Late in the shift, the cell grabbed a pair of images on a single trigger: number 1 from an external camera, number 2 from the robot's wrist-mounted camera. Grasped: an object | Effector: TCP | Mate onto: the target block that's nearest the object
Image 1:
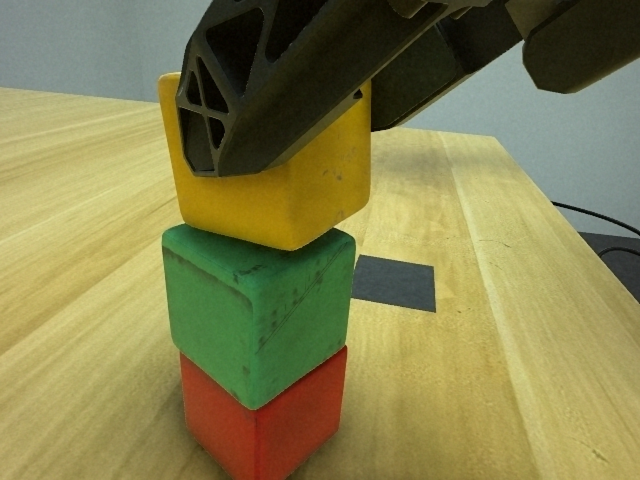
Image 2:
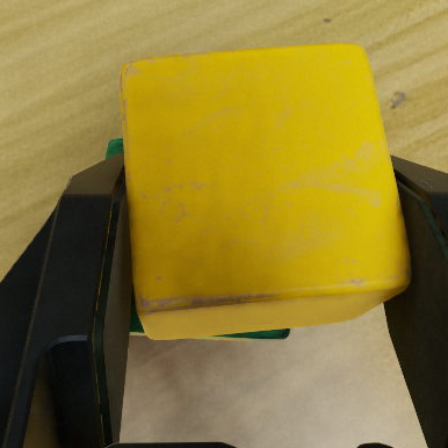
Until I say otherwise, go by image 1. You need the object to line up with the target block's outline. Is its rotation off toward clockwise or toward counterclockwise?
It's off toward counterclockwise.
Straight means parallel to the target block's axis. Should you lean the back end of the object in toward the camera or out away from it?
toward
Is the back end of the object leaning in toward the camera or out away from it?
away
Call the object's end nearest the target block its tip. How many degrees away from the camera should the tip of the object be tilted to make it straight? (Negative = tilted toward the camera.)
2°
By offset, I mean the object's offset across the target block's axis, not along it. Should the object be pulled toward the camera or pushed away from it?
pulled
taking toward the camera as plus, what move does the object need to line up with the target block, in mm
+5.9 mm
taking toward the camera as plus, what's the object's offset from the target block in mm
-5.9 mm
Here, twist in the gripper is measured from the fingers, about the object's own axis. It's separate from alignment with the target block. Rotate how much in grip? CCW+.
-5°
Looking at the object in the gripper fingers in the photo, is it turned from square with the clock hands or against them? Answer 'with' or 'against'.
against
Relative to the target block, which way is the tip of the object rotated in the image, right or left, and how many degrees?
Right, 6 degrees
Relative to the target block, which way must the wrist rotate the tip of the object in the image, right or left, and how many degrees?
Left, 6 degrees
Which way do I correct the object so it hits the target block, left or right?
left
